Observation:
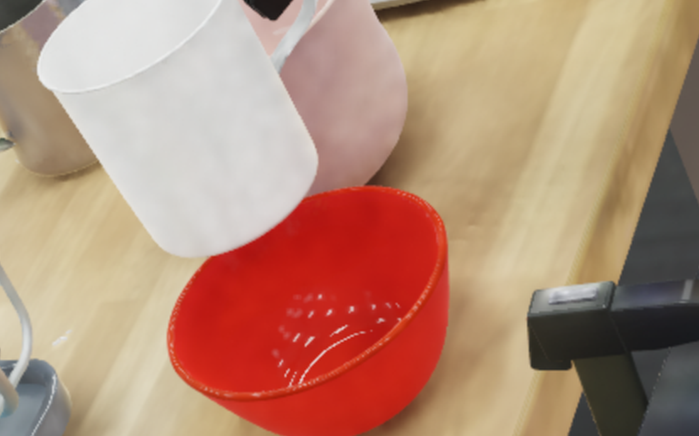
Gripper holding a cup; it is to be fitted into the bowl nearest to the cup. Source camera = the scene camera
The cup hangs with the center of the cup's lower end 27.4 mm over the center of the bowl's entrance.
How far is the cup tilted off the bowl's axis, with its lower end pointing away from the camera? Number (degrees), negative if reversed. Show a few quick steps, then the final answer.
If it were straight, the cup would be seen about 59° from end-on
It's seen about 60° from end-on
Its back end leans 60 - 59 = 1° farther from the camera, so its lower end points closer to the camera
Answer: -1
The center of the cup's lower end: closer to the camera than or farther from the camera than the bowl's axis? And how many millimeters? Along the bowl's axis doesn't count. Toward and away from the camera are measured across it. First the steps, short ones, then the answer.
Lower end at [237, 198], bowl at [304, 287]
Gap along the axis ≈ 27.4 mm
Pushed straight in, it lands at [269, 253]
Its miss has a component of 47.2 px farther from the camera
Scale that way ≈ 1.52 px/mm
Offset = 47.2 / 1.52 = 31.1 mm
Answer: Farther, 31.1 mm
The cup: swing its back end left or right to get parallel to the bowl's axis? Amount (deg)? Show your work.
Lower end at [237, 198]
50 mm back along its center line: [173, 91]
If it were straight, that would be at [174, 91]
The difference has a component of 1.2 px left
At about 2.88 px/mm, that's 1.2 / 2.88 = 0.4 mm
Its back end leans asin(0.4 / 50) = 0° that way
Answer: 0°
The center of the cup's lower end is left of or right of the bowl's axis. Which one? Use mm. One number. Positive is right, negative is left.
-4.6
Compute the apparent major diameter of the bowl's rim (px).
287 px
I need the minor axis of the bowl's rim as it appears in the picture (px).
166 px
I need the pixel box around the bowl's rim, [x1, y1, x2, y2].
[175, 189, 437, 392]
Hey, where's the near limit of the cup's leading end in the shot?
[261, 239]
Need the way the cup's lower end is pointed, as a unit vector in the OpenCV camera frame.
[0.43, 0.67, 0.60]
